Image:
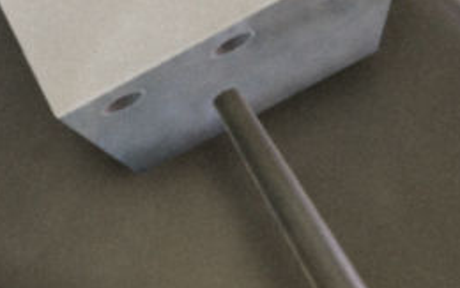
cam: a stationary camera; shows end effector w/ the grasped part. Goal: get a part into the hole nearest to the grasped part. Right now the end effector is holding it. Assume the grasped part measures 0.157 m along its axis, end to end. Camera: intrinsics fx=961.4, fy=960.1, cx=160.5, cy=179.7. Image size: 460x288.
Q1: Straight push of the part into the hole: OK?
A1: No. Tilt the part's rear end 3° left and 10° away from the camera, pivoting on its leading end. Move the part 4 mm right and 3 mm away from the camera. Then guide it straight in.
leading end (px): (222, 91)
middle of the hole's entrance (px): (232, 44)
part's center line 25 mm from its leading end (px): (320, 256)
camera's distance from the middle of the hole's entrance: 12.9 cm
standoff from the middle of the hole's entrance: 6 mm
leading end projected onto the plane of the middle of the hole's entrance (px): (202, 54)
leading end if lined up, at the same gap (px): (252, 80)
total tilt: 11°
